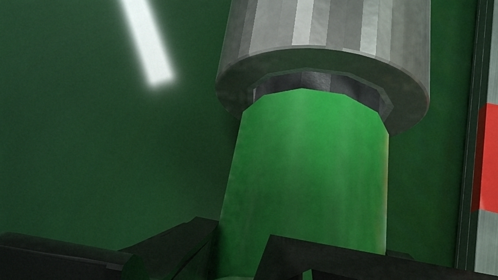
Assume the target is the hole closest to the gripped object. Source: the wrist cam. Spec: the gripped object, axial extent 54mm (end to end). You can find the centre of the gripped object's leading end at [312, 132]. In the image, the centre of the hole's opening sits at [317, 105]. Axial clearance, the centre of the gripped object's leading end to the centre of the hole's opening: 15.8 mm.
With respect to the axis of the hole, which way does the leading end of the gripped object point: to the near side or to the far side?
Far side
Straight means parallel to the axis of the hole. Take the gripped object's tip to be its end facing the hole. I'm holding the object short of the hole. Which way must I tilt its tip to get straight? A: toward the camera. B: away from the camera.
A
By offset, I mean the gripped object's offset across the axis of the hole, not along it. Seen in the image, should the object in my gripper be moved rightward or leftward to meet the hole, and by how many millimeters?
Rightward, 0.7 mm
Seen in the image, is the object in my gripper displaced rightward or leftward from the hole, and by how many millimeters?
Leftward, 0.7 mm
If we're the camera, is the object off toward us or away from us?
toward us
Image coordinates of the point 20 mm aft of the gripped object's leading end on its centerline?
[305, 187]
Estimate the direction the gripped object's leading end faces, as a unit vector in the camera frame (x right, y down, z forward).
[0.17, -0.85, 0.49]
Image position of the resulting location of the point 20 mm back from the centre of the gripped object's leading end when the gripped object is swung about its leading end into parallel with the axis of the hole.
[306, 191]
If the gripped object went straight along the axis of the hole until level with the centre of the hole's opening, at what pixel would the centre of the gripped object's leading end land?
[317, 89]
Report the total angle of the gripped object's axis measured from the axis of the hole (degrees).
9
